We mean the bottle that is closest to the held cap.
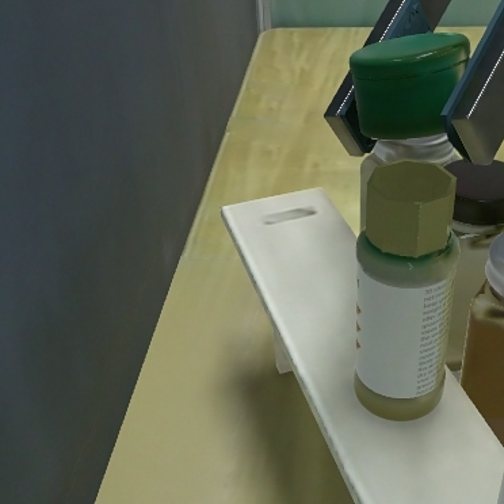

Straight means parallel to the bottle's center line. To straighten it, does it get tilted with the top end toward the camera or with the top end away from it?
Top toward
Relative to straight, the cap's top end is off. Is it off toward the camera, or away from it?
away
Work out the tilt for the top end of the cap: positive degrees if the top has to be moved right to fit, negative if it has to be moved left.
+10.2°
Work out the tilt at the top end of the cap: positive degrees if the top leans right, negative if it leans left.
-10.2°
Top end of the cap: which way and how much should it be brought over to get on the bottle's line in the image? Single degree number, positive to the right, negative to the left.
10.2°
